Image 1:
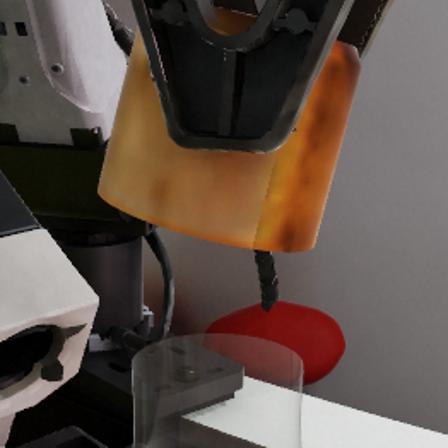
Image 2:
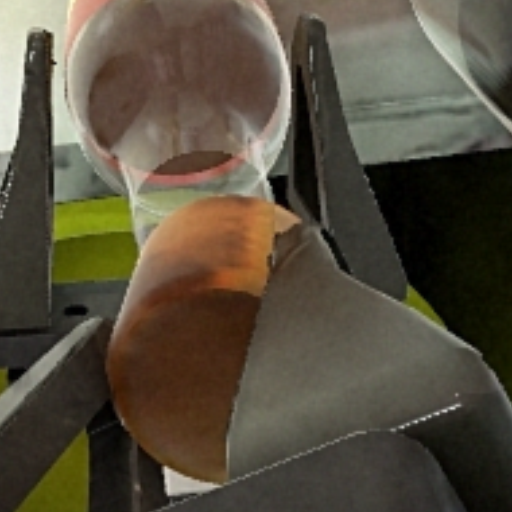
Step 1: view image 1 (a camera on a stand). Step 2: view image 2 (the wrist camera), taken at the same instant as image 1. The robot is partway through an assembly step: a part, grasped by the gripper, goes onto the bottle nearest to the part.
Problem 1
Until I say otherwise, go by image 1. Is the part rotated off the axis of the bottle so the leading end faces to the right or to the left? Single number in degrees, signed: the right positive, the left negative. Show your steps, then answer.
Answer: Leading end at [206, 215]
10 mm back along its center line: [223, 148]
If it were straight, that would be at [207, 146]
The difference has a component of 16.1 px to the right
At about 7.09 px/mm, that's 16.1 / 7.09 = 2.3 mm
Its rear end leans asin(2.3 / 10) = 13° that way, so its leading end points to the left
Answer: -13

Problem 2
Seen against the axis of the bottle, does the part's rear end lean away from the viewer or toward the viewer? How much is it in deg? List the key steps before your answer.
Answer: Leading end at [206, 215]
10 mm back along its center line: [223, 148]
If it were straight, that would be at [207, 146]
The difference has a component of 0.5 px away from the viewer
At about 1.17 px/mm, that's 0.5 / 1.17 = 0.4 mm
Its rear end leans asin(0.4 / 10) = 2° that way, so its leading end points toward the viewer
Answer: 2 degrees away

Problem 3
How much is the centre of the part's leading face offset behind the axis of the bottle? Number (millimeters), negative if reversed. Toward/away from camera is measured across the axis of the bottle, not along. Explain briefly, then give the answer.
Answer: Image 1: leading end at [206, 215], bottle at [217, 363]
Image 2: leading end at [234, 289], bottle at [203, 215]
Let g be the gap along the axis, d the offset away from image 1's camera, and s the offset to the right in image 1
s ≈ -1.8 mm
In image 1 it looks 20.9 mm out along the axis: 0.93 g + 0.38 d = 20.9
In image 2 it looks 2.4 mm across the axis (right is positive): -0.83 d - 0.56 s = 2.4
Solving: g = 23.2 mm, d = -1.7 mm
Answer: -1.7
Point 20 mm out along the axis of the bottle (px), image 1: [218, 235]
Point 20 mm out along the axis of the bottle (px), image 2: [216, 277]
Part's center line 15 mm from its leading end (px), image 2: [228, 336]
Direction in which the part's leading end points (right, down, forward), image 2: [0.14, -0.23, 0.96]
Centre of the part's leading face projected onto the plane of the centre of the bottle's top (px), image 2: [217, 215]
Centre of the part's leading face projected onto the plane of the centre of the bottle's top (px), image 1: [205, 367]

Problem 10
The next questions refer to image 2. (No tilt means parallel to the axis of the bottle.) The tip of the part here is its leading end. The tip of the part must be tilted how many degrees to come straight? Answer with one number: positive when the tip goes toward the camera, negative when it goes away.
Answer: +10°

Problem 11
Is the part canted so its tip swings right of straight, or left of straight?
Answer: Right

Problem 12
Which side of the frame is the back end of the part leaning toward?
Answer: Left

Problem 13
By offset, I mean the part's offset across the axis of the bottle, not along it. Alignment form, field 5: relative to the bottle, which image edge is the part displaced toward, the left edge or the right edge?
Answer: Right edge

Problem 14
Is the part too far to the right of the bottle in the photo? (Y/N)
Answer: Y
